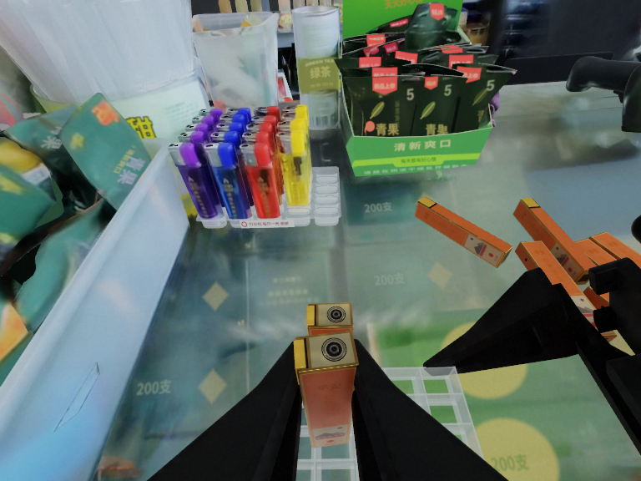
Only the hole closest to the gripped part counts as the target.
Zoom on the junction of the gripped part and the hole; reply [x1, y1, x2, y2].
[270, 380, 370, 480]
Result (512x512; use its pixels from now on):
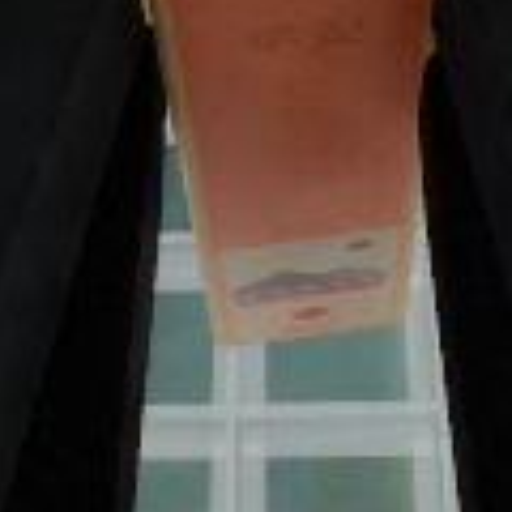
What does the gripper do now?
Roll the gripped part 7 degrees clockwise, as seen from its upper end. Shift the gripped part 3 mm right and 3 mm down in the image. Then guide it straight in.
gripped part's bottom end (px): (303, 266)
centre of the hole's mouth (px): (334, 318)
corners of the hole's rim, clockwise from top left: (236, 240), (427, 238), (438, 401), (235, 403)
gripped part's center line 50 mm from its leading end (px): (295, 59)
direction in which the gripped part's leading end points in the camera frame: [0.03, 0.72, 0.69]
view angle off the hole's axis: 12 degrees
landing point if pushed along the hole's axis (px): (305, 286)
